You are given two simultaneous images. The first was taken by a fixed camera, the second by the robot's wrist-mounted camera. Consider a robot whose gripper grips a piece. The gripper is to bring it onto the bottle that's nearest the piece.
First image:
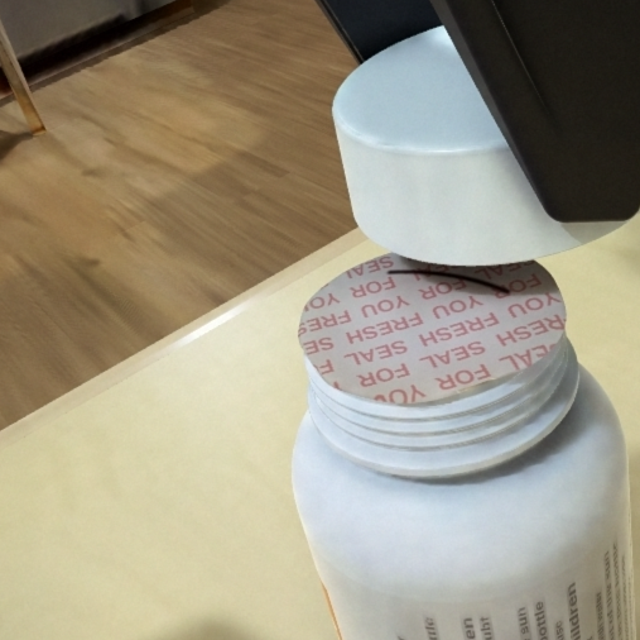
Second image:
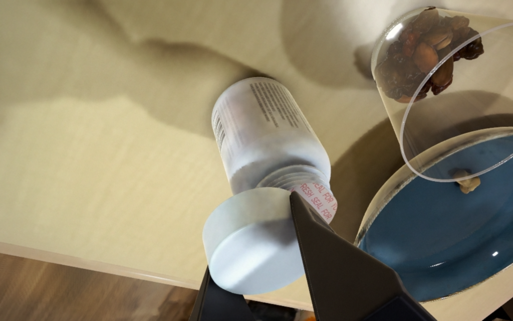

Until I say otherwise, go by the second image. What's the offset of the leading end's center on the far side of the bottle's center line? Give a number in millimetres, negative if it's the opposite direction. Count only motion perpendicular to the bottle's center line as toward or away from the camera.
-13.0

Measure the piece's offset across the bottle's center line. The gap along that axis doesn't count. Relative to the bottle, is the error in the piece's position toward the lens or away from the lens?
Toward the lens

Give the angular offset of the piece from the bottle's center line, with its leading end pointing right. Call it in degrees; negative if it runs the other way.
0

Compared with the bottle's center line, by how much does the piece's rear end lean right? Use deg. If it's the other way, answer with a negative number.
0

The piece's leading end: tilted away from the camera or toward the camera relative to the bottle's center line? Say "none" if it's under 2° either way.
none

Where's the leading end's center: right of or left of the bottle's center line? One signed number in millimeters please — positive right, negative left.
-19.1
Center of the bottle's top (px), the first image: [424, 314]
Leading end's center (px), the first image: [503, 180]
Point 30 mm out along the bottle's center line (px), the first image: [387, 114]
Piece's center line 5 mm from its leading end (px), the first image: [499, 150]
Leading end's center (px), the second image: [255, 227]
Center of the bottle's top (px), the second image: [299, 216]
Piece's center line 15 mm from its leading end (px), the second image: [265, 255]
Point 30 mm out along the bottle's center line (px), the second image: [323, 270]
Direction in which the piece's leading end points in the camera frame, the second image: [-0.25, -0.61, 0.76]
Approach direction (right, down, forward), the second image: [-0.24, -0.61, 0.76]
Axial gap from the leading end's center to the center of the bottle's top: 8.1 mm
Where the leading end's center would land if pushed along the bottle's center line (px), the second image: [251, 213]
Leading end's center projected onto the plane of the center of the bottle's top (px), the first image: [508, 228]
